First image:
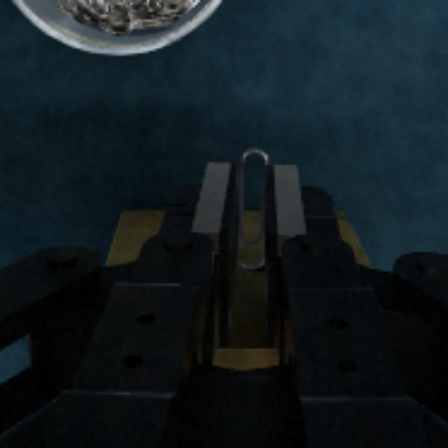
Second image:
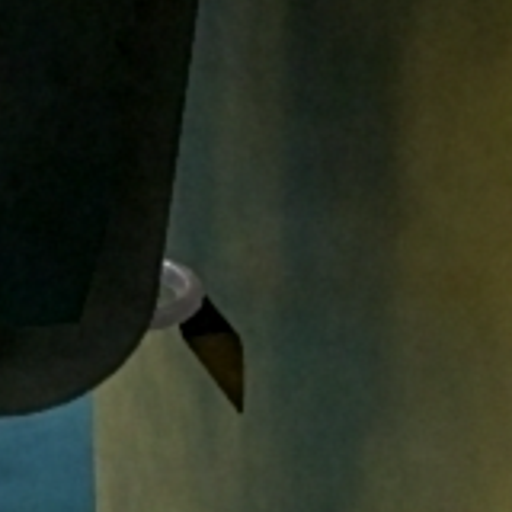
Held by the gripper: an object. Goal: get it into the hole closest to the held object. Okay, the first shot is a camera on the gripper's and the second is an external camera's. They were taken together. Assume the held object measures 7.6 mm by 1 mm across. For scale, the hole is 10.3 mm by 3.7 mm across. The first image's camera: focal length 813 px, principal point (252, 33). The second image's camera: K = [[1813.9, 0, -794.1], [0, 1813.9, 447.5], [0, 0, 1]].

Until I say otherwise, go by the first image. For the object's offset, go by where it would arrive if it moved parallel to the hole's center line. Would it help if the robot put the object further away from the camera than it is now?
Yes
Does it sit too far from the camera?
No.
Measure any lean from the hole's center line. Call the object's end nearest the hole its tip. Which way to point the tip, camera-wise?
Toward the camera.
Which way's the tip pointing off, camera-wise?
Away from the camera.
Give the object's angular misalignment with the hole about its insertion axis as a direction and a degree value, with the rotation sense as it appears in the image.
clockwise 4 deg
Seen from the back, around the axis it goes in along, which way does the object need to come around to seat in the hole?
Counterclockwise
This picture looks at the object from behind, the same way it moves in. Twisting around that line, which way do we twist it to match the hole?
Counterclockwise.
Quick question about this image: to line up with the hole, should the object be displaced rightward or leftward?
It should be displaced rightward.
